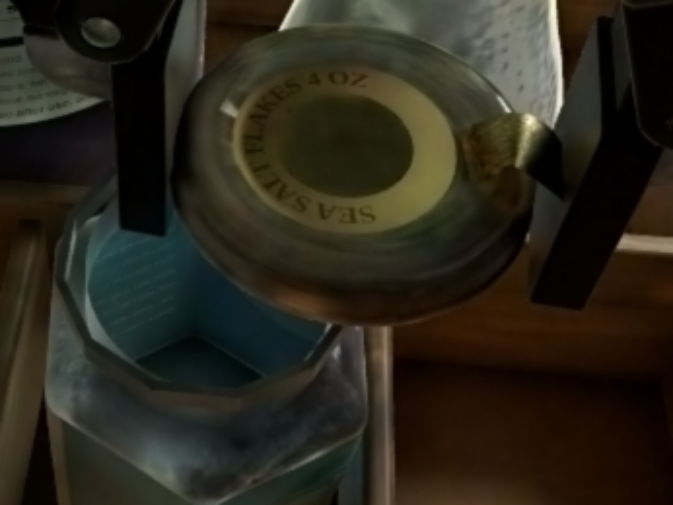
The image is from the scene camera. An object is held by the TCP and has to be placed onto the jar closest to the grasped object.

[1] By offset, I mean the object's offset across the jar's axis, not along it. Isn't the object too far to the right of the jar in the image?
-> Yes
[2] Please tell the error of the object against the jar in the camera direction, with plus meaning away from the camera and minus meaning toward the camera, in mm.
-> +9.4 mm
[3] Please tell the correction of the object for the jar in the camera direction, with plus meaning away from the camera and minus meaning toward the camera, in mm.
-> -9.4 mm
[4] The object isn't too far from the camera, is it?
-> Yes, it is.
